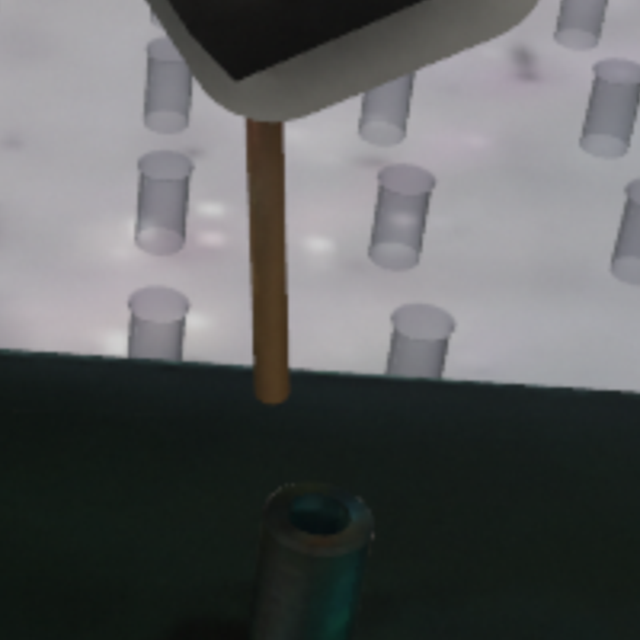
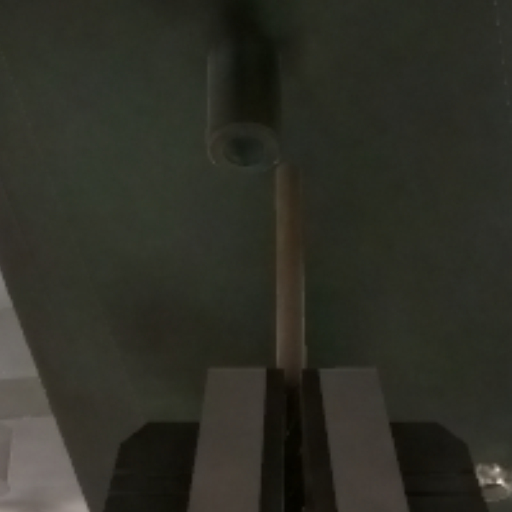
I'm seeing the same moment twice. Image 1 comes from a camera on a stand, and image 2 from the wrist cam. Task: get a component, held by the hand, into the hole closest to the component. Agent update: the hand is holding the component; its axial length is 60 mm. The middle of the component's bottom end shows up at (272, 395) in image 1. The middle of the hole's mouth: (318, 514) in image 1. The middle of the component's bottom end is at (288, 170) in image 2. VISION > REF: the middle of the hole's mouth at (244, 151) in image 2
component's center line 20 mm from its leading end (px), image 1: (265, 161)
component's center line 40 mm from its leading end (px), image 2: (293, 484)
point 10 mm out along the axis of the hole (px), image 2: (244, 223)
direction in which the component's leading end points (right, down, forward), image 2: [0.00, -0.66, 0.75]
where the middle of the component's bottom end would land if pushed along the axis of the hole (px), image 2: (287, 121)
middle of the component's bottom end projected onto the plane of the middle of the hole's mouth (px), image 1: (263, 466)
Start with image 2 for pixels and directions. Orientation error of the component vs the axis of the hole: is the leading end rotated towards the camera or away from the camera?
away
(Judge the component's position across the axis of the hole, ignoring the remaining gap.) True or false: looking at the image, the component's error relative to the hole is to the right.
True
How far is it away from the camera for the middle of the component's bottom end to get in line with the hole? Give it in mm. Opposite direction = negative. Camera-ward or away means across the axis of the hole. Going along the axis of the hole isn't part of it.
+4.4
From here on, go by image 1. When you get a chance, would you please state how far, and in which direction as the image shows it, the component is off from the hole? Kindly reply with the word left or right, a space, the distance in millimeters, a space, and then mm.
left 4.4 mm
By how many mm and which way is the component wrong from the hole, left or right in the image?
4.4 mm left
